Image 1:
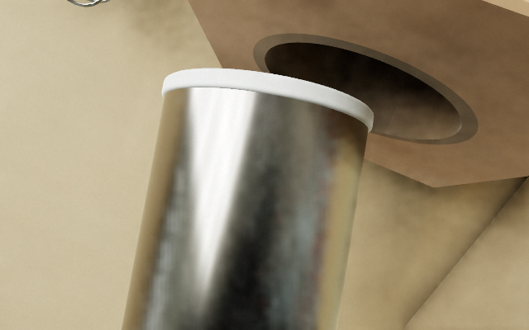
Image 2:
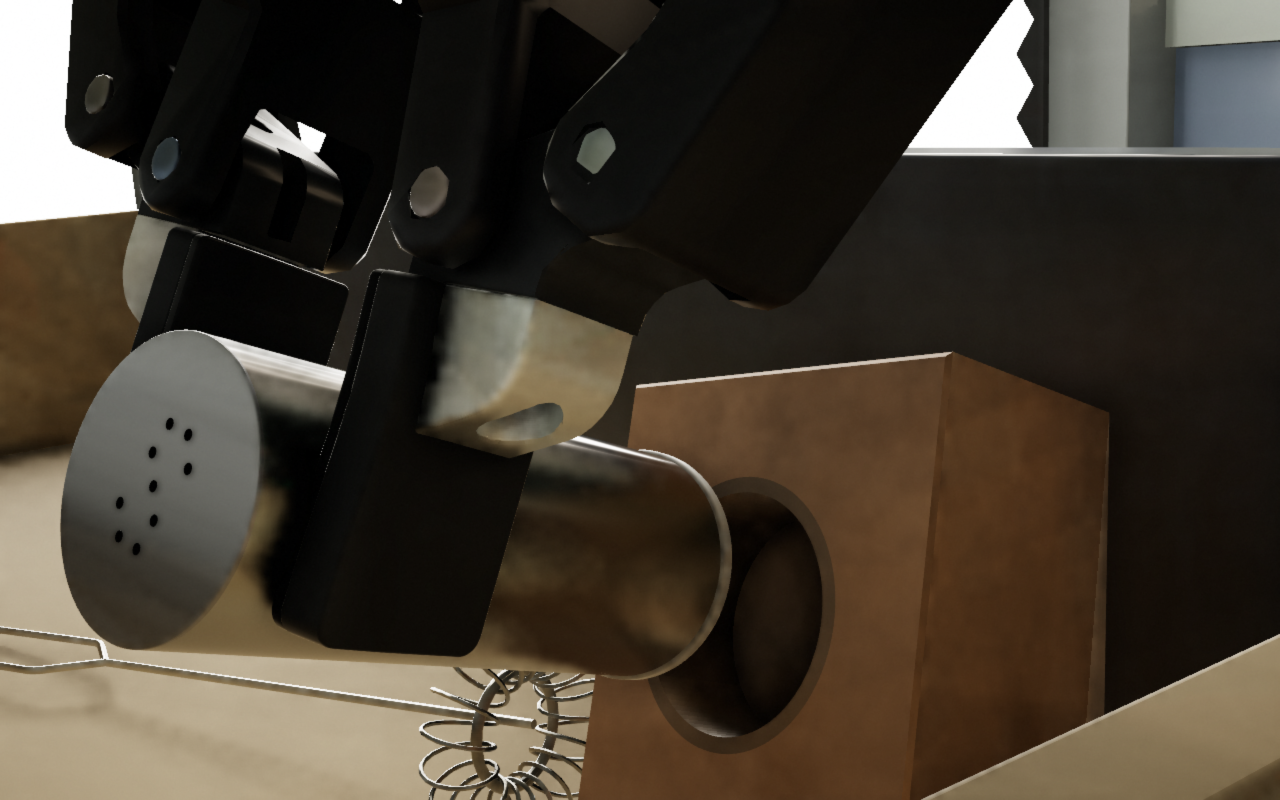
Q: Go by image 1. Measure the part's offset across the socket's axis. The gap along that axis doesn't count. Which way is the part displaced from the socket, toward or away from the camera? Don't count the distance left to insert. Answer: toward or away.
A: toward

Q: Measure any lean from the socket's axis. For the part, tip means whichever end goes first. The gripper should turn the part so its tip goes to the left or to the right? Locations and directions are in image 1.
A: So the tip goes to the right.

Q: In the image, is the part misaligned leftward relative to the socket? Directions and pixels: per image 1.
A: Yes

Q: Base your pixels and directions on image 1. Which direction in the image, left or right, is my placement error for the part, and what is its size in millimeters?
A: Left, 13 mm

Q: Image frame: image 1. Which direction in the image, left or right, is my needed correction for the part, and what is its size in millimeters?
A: Right, 13 mm
